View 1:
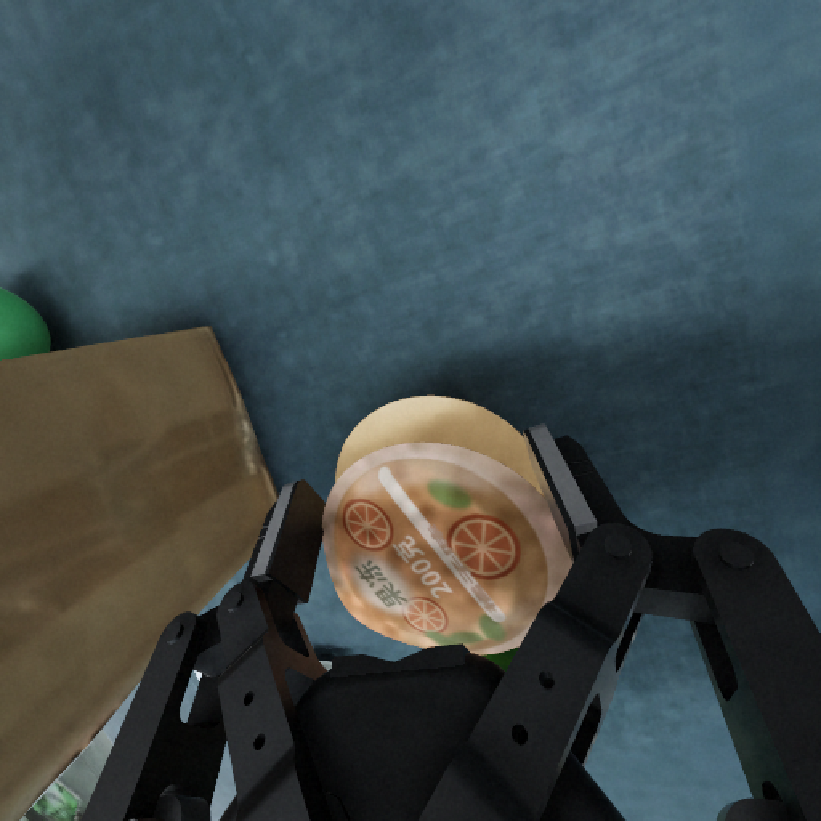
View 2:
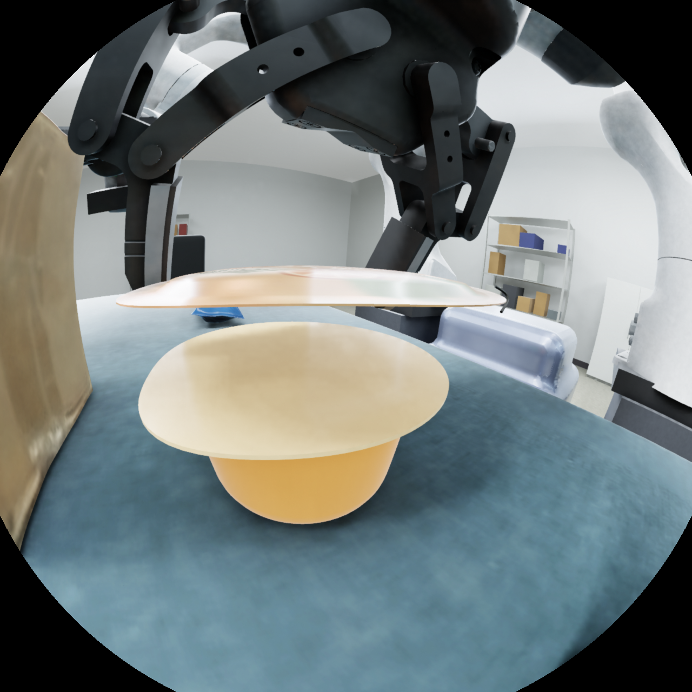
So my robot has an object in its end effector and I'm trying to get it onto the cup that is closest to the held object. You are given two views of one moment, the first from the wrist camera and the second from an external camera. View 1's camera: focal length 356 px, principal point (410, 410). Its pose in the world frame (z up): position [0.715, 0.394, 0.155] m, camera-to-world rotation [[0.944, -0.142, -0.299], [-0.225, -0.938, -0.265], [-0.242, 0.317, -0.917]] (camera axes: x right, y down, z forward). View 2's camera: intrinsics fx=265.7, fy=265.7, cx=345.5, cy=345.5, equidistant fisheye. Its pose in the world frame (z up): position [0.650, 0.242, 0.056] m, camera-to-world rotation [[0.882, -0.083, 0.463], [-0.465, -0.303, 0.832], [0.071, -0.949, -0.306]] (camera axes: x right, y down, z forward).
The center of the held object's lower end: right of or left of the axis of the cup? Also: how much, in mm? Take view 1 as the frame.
right, 6 mm
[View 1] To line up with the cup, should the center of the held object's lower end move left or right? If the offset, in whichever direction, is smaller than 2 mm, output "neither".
left
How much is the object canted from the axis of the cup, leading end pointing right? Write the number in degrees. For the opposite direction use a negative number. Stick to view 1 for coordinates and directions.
1
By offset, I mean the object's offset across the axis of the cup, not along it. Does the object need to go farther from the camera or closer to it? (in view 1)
Closer to the camera, by 6 mm.
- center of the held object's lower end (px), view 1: (430, 561)
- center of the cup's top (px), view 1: (431, 504)
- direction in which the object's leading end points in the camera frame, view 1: [0.27, -0.31, 0.91]
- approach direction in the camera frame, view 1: [0.24, -0.32, 0.92]
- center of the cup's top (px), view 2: (295, 357)
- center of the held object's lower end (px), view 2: (318, 277)
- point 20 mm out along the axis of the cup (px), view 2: (297, 291)
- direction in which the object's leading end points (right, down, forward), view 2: [-0.05, 0.95, 0.31]
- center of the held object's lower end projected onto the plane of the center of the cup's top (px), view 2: (314, 366)
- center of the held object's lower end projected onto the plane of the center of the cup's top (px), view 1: (441, 521)
